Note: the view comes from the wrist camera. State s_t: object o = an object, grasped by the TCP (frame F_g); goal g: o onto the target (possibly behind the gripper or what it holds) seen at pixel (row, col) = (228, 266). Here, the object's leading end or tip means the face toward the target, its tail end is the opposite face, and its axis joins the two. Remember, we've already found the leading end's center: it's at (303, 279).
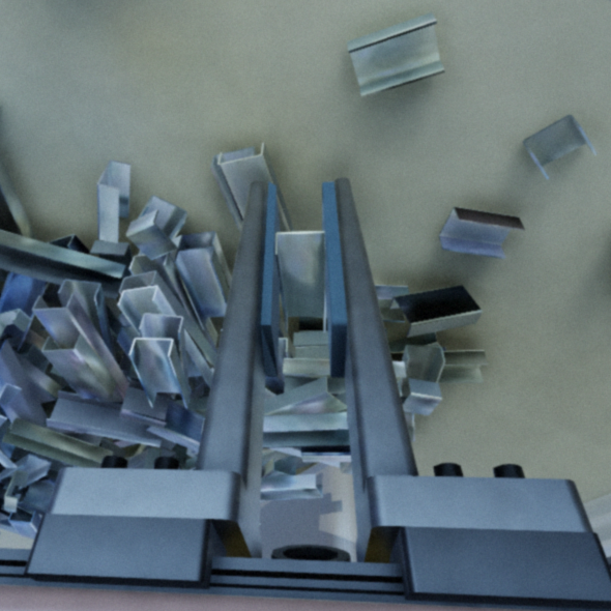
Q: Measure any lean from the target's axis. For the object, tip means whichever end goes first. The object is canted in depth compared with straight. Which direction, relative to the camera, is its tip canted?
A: Toward the camera
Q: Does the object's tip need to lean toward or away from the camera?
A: It needs to lean away from the camera.
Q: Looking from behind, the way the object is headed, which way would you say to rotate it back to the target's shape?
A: Counterclockwise.
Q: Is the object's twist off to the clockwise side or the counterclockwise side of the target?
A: clockwise
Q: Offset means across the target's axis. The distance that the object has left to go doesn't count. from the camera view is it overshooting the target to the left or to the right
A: to the right
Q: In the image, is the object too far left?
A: No
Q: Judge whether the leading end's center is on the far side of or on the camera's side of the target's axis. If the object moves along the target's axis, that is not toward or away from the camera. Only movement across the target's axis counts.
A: far side
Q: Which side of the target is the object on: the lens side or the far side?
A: the far side
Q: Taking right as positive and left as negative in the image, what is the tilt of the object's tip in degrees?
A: -3°
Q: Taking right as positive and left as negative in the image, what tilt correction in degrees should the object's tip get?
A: 3°
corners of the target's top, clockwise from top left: (216, 164), (262, 154), (307, 280), (268, 286)
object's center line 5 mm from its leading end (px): (303, 295)
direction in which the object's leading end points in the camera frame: [0.03, -0.83, 0.56]
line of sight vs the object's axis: 63°
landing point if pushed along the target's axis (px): (303, 252)
